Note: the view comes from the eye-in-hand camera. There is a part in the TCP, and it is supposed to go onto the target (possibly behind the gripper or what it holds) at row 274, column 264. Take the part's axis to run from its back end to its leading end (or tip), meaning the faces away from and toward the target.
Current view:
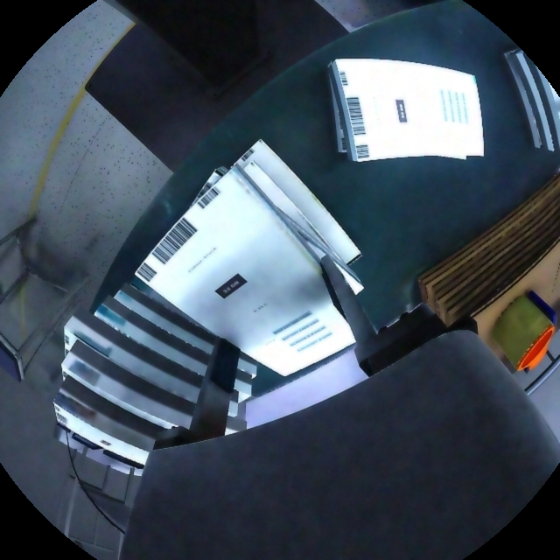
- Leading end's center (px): (265, 287)
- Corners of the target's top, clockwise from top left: (215, 167), (364, 287), (297, 344), (158, 260)
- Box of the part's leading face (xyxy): [148, 162, 361, 355]
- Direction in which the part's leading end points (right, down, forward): [-0.06, -0.59, 0.80]
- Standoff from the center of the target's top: 18.1 mm
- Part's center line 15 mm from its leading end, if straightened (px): (265, 299)
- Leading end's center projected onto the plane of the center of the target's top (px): (265, 274)
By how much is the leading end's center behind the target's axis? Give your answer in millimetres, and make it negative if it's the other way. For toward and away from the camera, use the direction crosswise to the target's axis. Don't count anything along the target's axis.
-0.1
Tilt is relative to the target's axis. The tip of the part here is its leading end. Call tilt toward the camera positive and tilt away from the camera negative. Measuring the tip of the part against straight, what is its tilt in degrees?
+4°
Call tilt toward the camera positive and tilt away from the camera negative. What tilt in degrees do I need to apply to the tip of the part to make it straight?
-4°
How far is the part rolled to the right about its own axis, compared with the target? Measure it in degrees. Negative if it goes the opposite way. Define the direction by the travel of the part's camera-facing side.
11
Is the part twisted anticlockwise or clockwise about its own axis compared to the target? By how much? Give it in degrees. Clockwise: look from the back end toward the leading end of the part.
Clockwise, 11°
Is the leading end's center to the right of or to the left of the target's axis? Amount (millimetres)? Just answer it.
Right, 0.9 mm
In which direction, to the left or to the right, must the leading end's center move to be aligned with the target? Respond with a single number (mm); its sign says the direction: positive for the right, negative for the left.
-0.9
